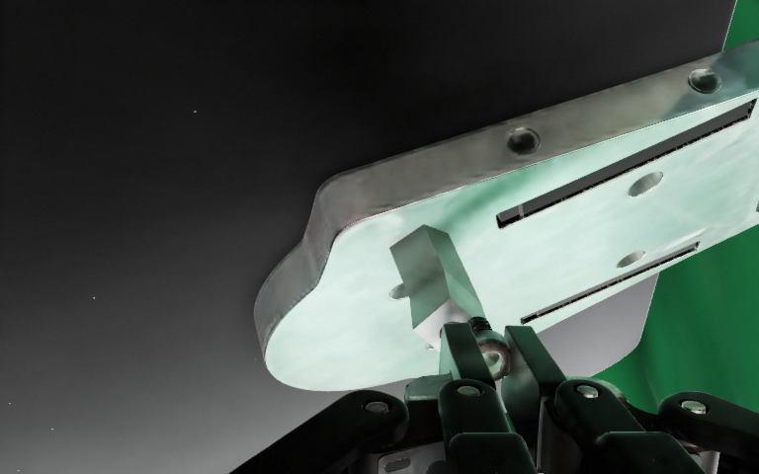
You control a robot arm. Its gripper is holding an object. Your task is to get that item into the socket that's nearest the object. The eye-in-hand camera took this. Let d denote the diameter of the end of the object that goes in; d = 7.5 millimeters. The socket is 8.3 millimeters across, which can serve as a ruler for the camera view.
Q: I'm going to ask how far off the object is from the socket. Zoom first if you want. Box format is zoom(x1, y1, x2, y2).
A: zoom(410, 300, 540, 430)
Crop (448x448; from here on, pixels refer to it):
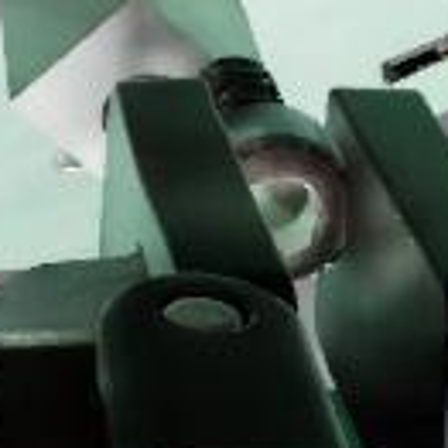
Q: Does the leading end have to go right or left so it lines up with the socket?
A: Left
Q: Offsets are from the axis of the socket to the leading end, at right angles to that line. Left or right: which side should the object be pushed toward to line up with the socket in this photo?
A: left
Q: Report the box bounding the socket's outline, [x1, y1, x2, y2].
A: [101, 73, 198, 156]
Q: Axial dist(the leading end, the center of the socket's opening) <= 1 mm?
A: Yes
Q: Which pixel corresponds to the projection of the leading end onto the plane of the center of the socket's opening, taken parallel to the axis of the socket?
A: [232, 93]
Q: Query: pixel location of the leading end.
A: [234, 97]
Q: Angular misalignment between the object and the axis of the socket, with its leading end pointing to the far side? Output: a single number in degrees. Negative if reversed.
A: 10
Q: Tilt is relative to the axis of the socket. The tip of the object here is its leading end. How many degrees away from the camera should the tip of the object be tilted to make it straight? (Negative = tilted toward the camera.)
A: -10°
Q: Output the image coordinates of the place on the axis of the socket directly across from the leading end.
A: [150, 120]
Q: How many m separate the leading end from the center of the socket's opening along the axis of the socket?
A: 0.0008 m
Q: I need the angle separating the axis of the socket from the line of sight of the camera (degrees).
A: 32
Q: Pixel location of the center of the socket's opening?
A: [149, 115]
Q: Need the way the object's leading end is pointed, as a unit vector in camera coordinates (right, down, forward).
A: [0.02, -0.22, 0.98]
